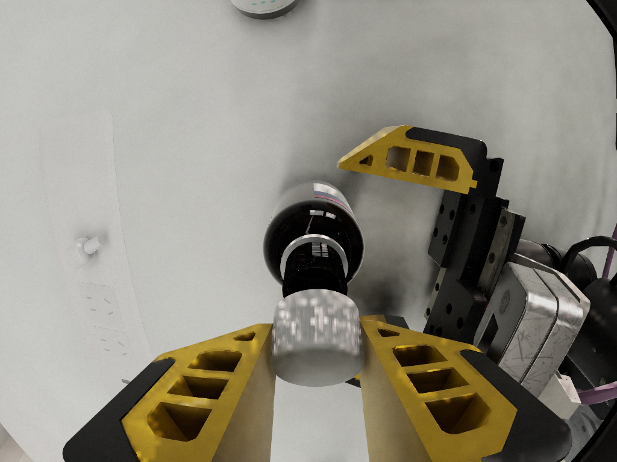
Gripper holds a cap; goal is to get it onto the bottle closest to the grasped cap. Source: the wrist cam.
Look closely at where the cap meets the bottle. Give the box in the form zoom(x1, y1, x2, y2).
zoom(250, 240, 410, 400)
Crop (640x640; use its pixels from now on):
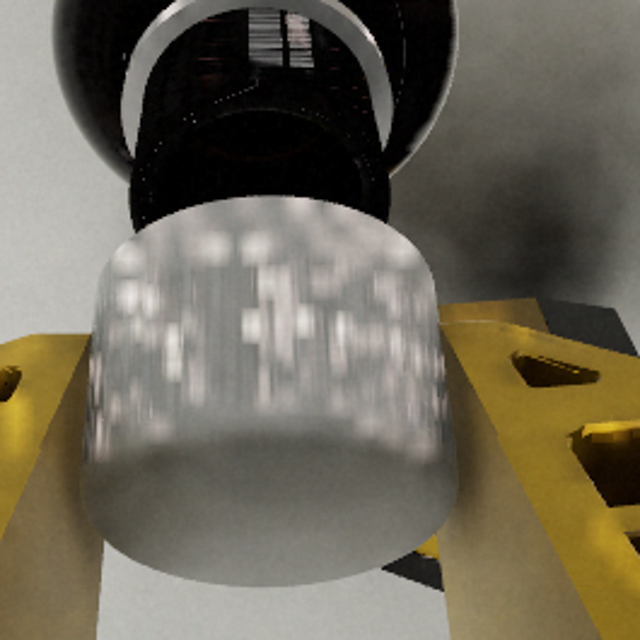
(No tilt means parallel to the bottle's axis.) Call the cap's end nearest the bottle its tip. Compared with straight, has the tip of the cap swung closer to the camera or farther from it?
closer
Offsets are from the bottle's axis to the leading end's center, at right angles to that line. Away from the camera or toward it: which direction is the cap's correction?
Toward the camera.
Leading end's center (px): (265, 306)
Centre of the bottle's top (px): (259, 203)
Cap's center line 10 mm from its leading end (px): (267, 409)
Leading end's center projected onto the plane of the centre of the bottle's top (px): (262, 229)
